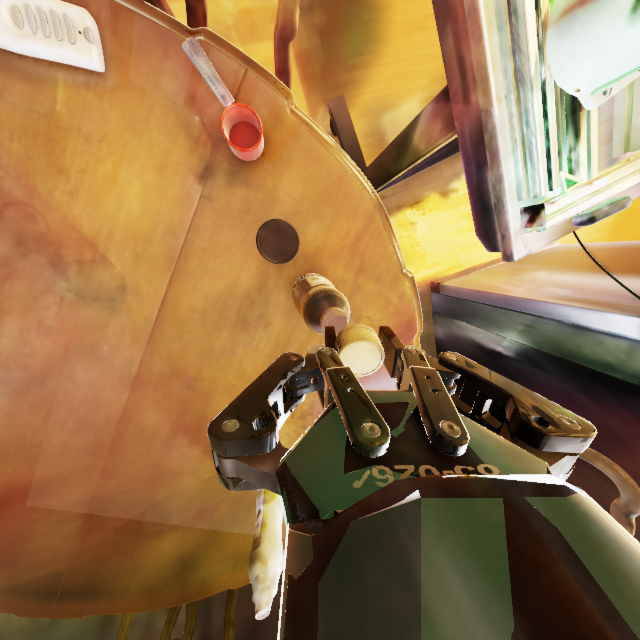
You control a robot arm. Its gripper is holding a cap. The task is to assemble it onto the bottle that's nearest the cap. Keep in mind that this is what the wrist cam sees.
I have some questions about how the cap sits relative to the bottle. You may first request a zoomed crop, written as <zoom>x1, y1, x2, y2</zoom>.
<zoom>310, 280, 410, 380</zoom>
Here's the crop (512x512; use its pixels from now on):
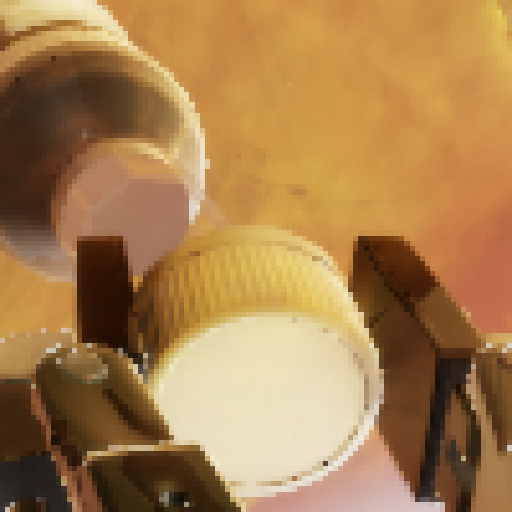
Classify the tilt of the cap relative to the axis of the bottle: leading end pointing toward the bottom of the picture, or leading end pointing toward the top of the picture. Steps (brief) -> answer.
Leading end at [238, 323]
20 mm back along its center line: [262, 410]
If it were straight, that would be at [288, 381]
The difference has a component of 28.9 px toward the bottom of the picture
At about 7.0 px/mm, that's 28.9 / 7.0 = 4.1 mm
Its back end leans asin(4.1 / 20) = 12° that way, so its leading end points toward the top of the picture
Answer: up
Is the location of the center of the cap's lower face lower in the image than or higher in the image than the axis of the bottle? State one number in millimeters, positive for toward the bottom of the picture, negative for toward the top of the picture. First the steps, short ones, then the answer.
Leading end at [238, 323], bottle at [153, 245]
Gap along the axis ≈ 35.2 mm
Pushed straight on, it lands at [172, 248]
Its miss has a component of 4.8 px toward the bottom of the picture
Scale that way ≈ 5.39 px/mm
Offset = 4.8 / 5.39 = 0.9 mm
Answer: 0.9
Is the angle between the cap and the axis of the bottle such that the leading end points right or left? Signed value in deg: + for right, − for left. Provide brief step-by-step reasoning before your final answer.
Leading end at [238, 323]
20 mm back along its center line: [262, 410]
If it were straight, that would be at [288, 381]
The difference has a component of 22.8 px left
At about 7.31 px/mm, that's 22.8 / 7.31 = 3.1 mm
Its back end leans asin(3.1 / 20) = 9° that way, so its leading end points right
Answer: 9
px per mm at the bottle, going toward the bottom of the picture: 5.4
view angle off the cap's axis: 36 deg
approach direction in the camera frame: [-0.17, -0.28, 0.95]
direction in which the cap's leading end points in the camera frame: [-0.01, -0.47, 0.88]
